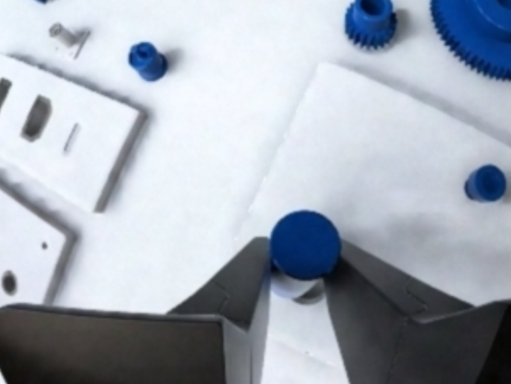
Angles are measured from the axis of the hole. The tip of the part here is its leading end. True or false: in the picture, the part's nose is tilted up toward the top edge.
False

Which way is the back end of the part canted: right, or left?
It's canted right.

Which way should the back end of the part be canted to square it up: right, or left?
It should be canted left.

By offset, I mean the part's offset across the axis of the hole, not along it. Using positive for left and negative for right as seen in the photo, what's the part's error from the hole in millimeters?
+5.7 mm

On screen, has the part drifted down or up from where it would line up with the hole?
Up
